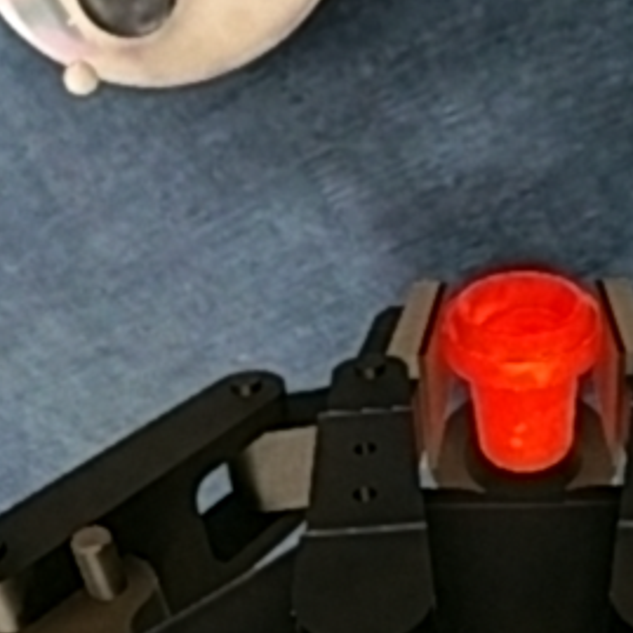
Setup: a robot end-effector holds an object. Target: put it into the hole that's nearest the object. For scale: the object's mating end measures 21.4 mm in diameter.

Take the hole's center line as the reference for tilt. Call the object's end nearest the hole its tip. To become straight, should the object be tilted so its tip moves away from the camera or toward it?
It should be tilted so its tip moves away from the camera.
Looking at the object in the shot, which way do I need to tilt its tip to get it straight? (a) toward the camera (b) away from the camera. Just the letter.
b
